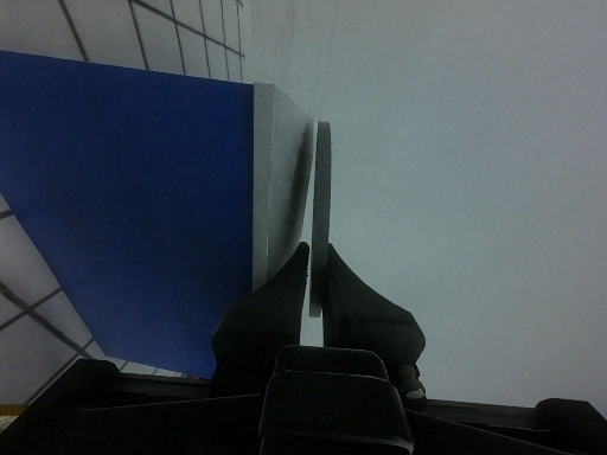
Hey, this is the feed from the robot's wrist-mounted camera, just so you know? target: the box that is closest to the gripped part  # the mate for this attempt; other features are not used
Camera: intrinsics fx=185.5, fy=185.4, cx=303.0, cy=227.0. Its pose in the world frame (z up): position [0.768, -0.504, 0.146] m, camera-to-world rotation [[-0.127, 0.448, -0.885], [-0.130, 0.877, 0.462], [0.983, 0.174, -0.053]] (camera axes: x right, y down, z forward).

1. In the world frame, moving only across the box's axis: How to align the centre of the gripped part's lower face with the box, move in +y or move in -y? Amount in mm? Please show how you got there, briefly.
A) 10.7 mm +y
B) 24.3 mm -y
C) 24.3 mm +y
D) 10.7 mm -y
Move down in the image ≈ 8.2 mm, along [0.45, 0.89, 0.00]
Move away from the camera ≈ 7.5 mm, along [-0.89, 0.45, 0.00]
y: 8.2 × 0.89 + 7.5 × 0.45 = 10.7 mm
Final answer: A

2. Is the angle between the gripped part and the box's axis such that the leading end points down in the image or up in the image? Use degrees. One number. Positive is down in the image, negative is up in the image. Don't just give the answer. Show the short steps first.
Leading end at [312, 221]
10 mm back along its center line: [324, 221]
If it were straight, that would be at [324, 223]
The difference has a component of 1.5 px up in the image
At about 1.16 px/mm, that's 1.5 / 1.16 = 1.3 mm
Its tail end leans asin(1.3 / 10) = 7° that way, so its leading end points down in the image
Final answer: 7

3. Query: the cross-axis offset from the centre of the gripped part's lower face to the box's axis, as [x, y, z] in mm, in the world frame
[-3.0, 10.6, 0.0]

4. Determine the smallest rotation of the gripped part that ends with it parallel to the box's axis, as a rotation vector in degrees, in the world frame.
[-6, 4, 0]

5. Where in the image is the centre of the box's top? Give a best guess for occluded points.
[295, 227]

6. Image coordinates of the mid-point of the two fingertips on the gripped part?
[316, 253]

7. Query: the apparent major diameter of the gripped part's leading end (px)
195 px

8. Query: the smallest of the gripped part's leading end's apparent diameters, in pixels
3 px

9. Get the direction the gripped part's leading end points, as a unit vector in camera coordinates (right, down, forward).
[-1.00, -0.05, 0.04]

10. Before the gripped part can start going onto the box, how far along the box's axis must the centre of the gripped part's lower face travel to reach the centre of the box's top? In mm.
14.1 mm

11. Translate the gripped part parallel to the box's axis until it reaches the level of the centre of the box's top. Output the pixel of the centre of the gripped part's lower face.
[296, 218]
